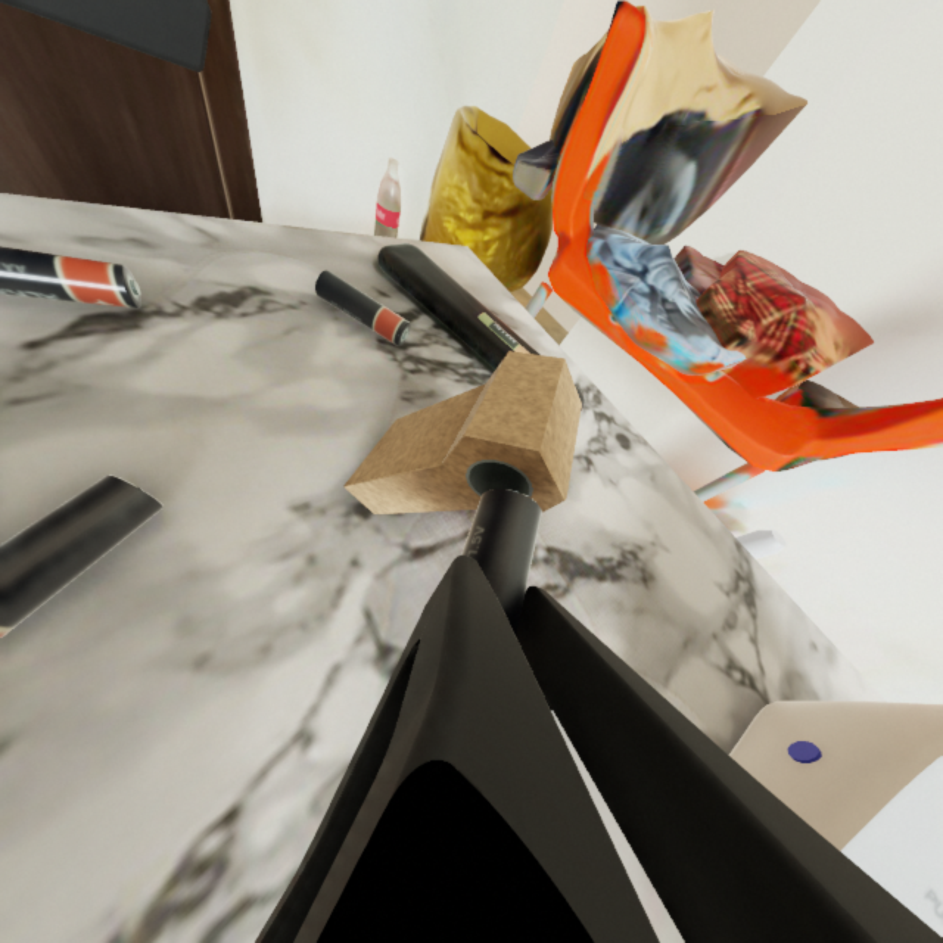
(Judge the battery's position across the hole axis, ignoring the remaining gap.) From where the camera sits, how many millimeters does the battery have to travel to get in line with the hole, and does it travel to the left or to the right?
4.3 mm, to the left
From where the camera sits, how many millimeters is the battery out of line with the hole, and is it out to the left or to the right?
4.3 mm, to the right
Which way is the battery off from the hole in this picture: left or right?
right
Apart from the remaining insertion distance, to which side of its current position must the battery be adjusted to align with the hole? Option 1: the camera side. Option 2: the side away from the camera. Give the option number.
2
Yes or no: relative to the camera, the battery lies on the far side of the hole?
No
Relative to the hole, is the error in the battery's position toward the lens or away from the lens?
Toward the lens
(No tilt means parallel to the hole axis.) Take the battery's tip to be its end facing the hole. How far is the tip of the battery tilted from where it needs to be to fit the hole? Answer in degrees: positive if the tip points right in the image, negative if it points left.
-2.0°
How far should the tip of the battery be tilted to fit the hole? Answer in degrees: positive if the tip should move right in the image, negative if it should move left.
+2.0°
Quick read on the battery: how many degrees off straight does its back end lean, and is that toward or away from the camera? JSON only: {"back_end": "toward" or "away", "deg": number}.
{"back_end": "away", "deg": 7.7}
